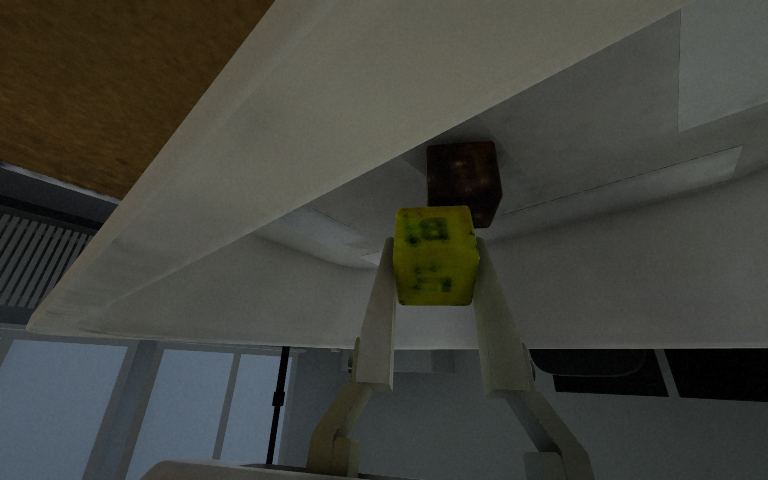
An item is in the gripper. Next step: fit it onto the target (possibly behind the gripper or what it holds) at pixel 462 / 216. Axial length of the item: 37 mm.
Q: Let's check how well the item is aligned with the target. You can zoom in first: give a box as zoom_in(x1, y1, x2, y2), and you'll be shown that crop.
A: zoom_in(360, 120, 600, 360)
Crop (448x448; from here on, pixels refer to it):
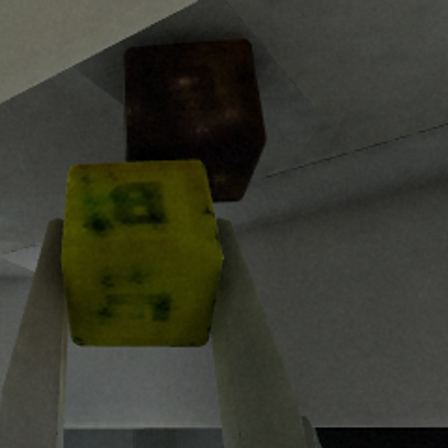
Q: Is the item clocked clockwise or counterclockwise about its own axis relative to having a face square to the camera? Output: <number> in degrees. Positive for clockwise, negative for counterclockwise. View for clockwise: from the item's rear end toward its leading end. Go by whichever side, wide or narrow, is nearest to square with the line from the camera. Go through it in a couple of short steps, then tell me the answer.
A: Across its leading end, its midline runs from (73, 208) to (198, 205)
Square to the camera, that would run from (73, 210) to (198, 203)
So it's rolled about 3° clockwise
=> +3
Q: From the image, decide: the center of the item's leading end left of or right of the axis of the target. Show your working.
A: Leading end at (134, 207), target at (190, 179)
Gap along the axis ≈ 8.0 mm
Pushed straight on, it lands at (133, 182)
Its miss has a component of 57.0 px left
Scale that way ≈ 3.49 px/mm
Offset = 57.0 / 3.49 = 16.3 mm
=> Left
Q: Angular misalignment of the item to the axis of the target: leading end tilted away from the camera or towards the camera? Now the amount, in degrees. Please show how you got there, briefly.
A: If it were straight, the item would be seen about 64° from end-on
It's seen about 43° from end-on
Its rear end leans 64 - 43 = 21° towards the camera, so its leading end points away from the camera
=> Away, 21°
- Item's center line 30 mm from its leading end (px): (139, 288)
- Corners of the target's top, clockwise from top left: (129, 151), (267, 144), (241, 204), (129, 208)
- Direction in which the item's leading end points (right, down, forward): [0.08, -0.71, 0.70]
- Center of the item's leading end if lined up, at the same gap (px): (192, 204)
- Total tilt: 21°
